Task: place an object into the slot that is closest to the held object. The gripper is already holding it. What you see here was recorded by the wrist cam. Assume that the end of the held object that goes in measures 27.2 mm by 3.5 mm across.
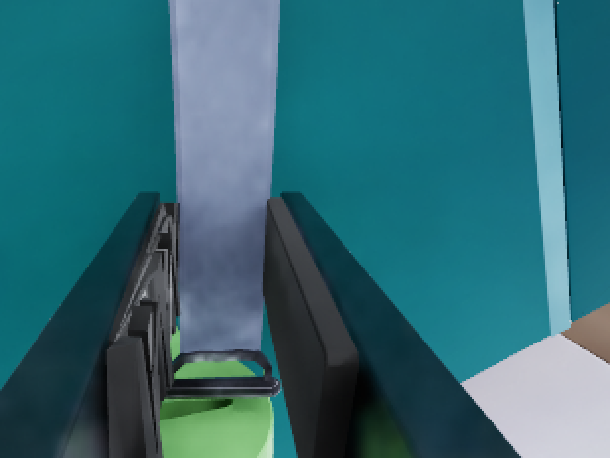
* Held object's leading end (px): (218, 396)
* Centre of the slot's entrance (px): (171, 409)
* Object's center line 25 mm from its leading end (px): (213, 297)
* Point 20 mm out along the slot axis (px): (162, 335)
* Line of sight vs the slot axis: 46°
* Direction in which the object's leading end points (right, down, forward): [0.04, 0.91, 0.40]

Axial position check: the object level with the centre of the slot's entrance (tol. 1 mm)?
No
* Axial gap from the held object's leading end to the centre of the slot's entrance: 3.0 mm
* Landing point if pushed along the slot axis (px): (219, 407)
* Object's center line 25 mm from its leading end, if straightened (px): (213, 298)

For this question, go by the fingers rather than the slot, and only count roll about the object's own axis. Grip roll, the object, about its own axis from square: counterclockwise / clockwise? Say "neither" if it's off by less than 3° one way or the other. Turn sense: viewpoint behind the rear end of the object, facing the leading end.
neither

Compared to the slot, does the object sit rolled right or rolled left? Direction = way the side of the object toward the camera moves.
Left

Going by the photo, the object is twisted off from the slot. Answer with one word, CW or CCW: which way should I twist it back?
CCW
